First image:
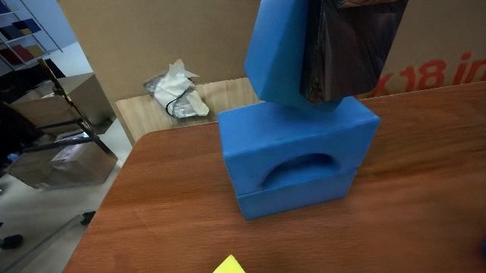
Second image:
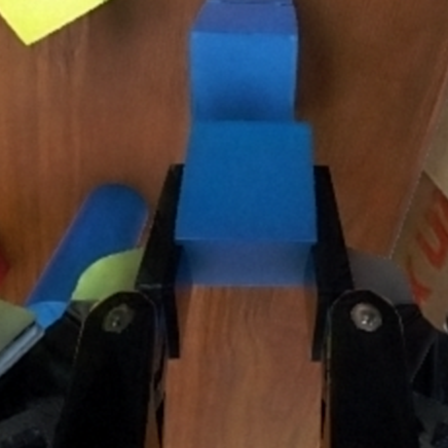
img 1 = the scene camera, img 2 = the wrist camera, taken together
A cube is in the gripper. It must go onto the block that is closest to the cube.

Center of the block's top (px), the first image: [288, 115]
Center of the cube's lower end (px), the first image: [284, 89]
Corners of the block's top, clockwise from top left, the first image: [216, 112], [338, 83], [383, 118], [221, 157]
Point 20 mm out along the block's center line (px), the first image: [289, 69]
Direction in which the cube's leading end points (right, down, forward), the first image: [-0.26, 0.77, 0.58]
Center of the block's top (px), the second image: [241, 131]
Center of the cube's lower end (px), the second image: [250, 151]
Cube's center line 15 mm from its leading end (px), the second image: [248, 206]
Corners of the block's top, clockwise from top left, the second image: [187, 30], [299, 34], [287, 217], [193, 214]
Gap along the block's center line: 10.8 mm
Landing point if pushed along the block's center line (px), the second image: [252, 130]
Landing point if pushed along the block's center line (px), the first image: [284, 111]
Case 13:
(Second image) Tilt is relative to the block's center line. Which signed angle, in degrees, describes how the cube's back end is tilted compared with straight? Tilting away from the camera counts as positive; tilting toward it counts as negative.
+25°
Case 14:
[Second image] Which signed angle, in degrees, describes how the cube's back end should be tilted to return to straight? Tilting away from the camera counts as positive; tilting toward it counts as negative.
-25°
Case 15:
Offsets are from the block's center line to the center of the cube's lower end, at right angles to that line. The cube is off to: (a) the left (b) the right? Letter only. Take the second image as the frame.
b
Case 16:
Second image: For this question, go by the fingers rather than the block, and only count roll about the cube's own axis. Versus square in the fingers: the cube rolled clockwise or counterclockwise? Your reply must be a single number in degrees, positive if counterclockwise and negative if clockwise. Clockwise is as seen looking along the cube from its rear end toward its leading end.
-1
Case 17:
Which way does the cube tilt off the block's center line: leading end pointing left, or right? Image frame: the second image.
Left
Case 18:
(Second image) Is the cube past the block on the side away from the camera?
No
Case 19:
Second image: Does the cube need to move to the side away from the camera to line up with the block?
Yes
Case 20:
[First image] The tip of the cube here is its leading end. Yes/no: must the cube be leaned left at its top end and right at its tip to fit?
yes
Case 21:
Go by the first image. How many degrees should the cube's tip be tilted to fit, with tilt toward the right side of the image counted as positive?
23°
